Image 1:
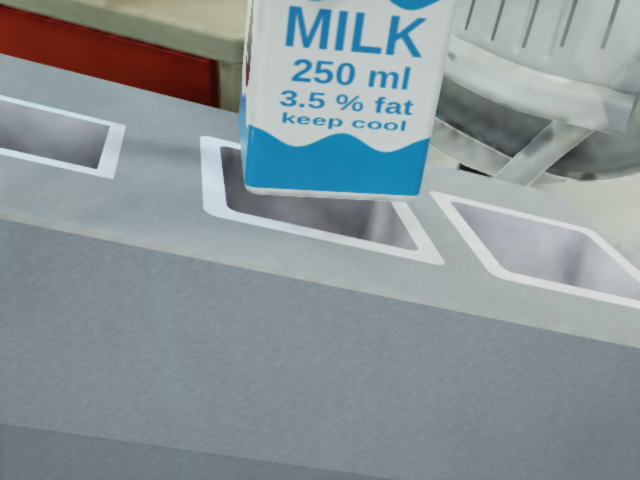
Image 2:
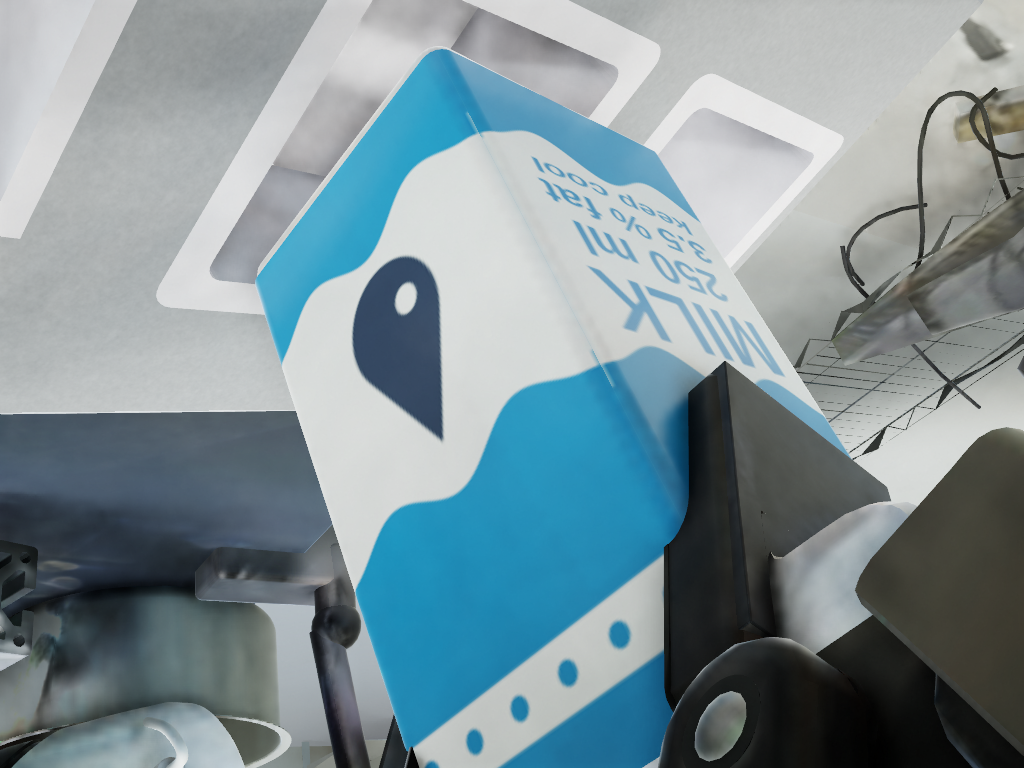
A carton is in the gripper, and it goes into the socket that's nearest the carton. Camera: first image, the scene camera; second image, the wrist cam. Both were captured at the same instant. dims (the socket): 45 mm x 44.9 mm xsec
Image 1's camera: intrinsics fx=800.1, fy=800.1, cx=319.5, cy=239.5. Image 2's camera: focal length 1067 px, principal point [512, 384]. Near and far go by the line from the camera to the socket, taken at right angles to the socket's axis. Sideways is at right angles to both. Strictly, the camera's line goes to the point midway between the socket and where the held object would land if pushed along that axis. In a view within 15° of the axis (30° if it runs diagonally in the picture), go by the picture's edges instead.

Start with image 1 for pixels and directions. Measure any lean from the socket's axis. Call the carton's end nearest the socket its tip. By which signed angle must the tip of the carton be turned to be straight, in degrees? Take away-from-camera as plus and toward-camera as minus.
-7°
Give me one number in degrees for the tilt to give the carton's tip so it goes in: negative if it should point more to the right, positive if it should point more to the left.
+9°
